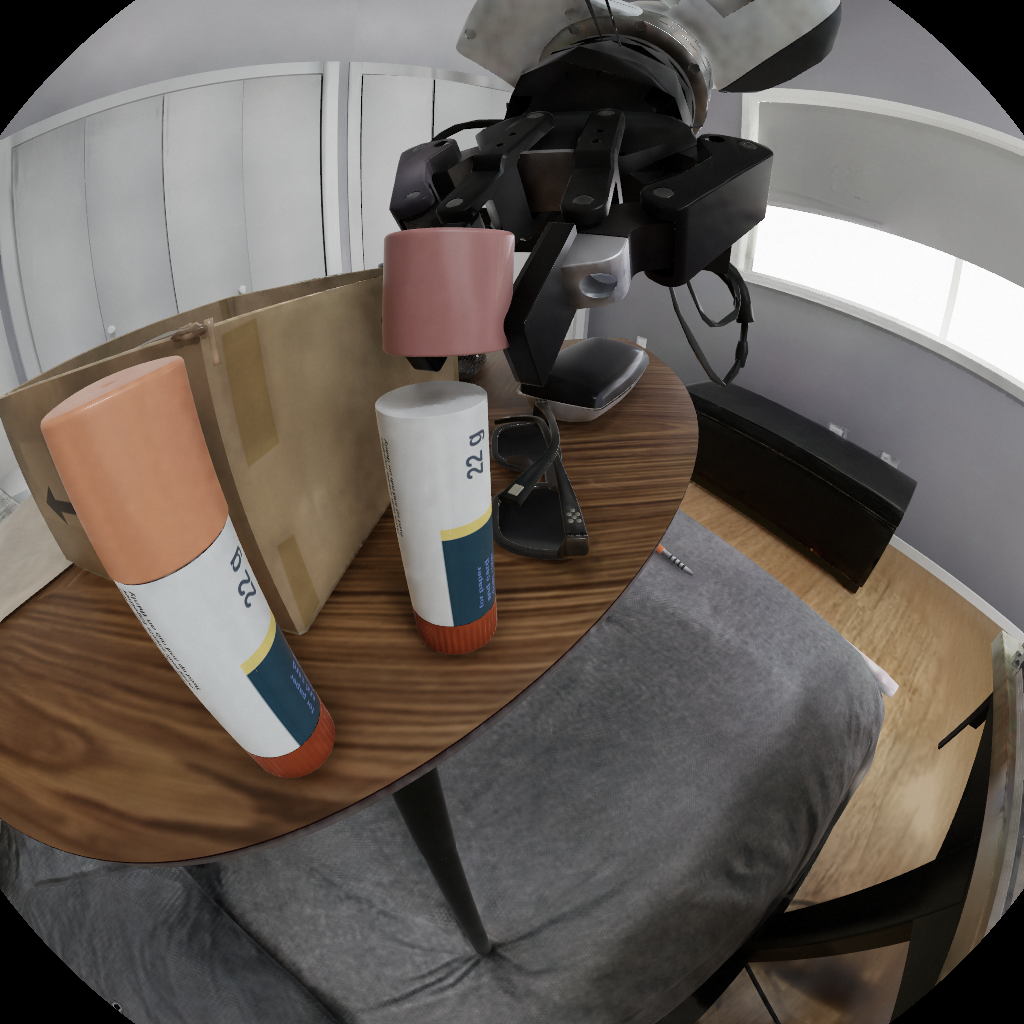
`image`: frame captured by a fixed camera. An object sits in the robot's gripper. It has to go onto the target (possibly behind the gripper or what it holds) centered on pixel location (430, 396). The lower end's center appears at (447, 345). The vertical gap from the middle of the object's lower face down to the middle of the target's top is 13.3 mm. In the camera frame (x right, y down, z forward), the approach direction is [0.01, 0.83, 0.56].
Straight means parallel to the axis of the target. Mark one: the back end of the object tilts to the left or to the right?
right
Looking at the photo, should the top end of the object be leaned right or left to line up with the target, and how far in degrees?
Left, 2°
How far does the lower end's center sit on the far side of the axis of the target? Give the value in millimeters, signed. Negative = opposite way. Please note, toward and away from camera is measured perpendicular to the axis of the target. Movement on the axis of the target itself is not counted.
-5.7
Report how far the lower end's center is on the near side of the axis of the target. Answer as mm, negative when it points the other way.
+5.7
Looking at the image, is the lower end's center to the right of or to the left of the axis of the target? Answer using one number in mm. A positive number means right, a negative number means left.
+4.6
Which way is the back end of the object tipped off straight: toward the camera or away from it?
The back end is tipped away from the camera.
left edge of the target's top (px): (374, 403)
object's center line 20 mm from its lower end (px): (445, 254)
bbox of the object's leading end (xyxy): [383, 336, 511, 357]
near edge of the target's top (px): (430, 417)
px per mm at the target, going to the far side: 1.3
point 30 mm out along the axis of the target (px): (421, 270)
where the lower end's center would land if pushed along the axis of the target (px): (451, 402)
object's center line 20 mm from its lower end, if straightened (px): (442, 254)
